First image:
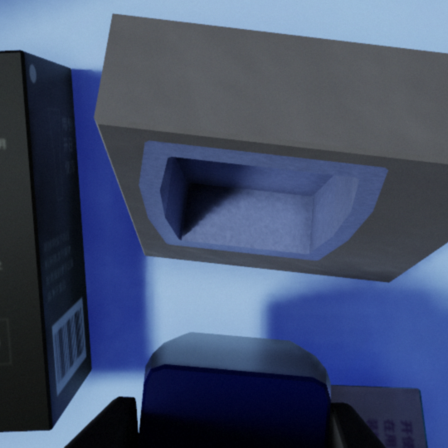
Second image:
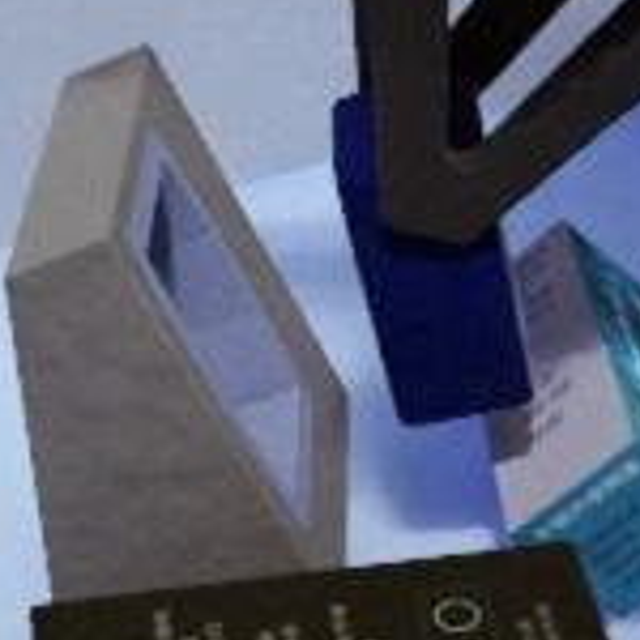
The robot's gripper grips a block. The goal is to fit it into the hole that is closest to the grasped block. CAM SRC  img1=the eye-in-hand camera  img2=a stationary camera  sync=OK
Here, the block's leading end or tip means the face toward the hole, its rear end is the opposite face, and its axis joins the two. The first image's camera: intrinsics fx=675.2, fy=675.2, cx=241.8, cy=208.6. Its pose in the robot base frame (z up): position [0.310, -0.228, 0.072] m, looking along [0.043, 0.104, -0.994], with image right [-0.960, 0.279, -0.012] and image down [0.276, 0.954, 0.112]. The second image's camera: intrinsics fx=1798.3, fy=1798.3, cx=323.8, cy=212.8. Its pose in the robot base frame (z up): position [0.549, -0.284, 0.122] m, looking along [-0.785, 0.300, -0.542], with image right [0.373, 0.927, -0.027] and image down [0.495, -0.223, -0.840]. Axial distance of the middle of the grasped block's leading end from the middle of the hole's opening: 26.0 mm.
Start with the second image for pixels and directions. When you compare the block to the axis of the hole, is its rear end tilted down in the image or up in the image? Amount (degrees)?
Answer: Down, 9.6°
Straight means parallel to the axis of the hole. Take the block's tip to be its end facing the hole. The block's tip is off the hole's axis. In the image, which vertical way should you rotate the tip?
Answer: Down
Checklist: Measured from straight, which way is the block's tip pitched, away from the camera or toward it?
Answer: The tip is pitched 7.4° toward the camera.
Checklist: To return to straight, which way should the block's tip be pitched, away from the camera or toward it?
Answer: The tip should be pitched 7.4° away from the camera.
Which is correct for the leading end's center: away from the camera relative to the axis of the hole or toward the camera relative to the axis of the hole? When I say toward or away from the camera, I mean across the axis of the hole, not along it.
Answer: Toward
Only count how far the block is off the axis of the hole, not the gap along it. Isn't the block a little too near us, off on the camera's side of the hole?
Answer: Yes
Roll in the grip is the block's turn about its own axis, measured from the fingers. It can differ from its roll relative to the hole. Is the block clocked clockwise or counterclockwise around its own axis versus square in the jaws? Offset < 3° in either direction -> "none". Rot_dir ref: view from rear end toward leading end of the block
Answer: none
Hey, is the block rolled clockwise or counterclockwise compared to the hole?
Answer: Counterclockwise
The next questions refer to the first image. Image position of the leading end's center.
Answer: (239, 350)
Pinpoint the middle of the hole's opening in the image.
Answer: (252, 215)
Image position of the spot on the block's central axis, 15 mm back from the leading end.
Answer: (232, 435)
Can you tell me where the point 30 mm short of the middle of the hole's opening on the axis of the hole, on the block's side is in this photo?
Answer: (236, 373)
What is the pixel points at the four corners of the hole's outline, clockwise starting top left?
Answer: (152, 154), (374, 179), (318, 255), (169, 238)
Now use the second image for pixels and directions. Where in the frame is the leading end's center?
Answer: (364, 265)
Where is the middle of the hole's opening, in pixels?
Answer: (229, 328)
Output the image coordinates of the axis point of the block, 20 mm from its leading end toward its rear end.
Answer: (484, 242)
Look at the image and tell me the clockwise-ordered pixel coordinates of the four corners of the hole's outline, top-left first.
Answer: (164, 151), (299, 383), (294, 508), (144, 263)
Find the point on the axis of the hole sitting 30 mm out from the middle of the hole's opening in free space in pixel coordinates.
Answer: (391, 267)
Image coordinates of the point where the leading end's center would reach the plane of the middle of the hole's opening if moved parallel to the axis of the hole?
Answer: (223, 319)
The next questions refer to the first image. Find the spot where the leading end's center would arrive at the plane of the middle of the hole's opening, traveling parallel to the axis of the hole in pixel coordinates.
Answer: (253, 212)
